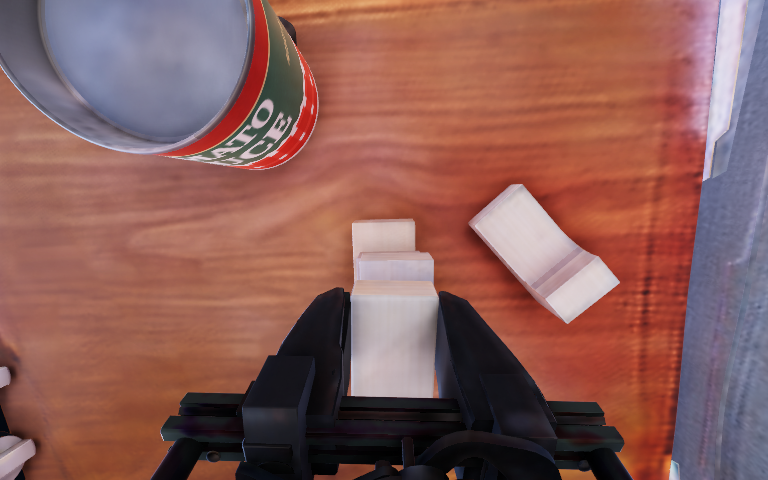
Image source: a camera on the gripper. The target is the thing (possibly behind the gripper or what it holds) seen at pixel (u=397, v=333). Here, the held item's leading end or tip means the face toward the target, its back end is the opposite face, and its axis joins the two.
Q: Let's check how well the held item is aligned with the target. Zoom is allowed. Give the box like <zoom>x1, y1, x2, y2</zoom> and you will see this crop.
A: <zoom>240, 210, 510, 480</zoom>
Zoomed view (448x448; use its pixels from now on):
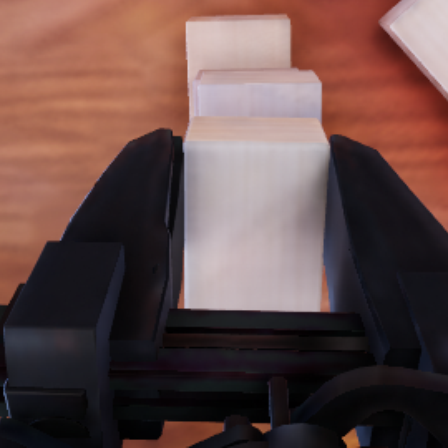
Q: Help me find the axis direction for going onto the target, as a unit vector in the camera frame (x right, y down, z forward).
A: [0.02, -0.16, 0.99]
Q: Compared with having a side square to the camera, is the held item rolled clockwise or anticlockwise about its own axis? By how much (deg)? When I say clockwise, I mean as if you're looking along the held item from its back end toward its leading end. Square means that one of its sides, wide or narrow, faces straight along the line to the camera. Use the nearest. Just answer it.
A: 3 degrees clockwise
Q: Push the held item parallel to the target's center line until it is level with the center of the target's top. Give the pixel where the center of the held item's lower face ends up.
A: (252, 230)
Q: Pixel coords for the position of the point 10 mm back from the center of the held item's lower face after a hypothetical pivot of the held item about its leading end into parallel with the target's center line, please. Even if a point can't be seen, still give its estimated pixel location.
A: (252, 258)
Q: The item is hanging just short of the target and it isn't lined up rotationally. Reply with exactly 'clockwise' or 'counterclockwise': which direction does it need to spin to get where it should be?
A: counterclockwise
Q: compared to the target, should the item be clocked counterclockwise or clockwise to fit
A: counterclockwise
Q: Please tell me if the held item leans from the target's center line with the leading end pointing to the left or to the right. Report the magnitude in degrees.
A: 0 degrees
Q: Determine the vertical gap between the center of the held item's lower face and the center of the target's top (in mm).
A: 2
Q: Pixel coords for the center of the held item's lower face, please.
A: (252, 234)
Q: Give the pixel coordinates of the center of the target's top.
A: (261, 204)
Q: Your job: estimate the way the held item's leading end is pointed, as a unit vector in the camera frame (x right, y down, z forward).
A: [0.01, -0.23, 0.97]
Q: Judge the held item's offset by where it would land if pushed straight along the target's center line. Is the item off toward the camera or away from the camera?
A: away from the camera
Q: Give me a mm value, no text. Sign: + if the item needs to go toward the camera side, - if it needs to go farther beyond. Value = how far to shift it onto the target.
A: 7
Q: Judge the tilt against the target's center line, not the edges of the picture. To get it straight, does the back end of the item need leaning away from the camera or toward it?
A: Toward the camera
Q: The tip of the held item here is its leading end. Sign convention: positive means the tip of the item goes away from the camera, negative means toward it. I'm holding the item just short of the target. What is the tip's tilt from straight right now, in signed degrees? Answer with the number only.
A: -4
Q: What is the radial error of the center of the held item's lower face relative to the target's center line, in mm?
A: 7
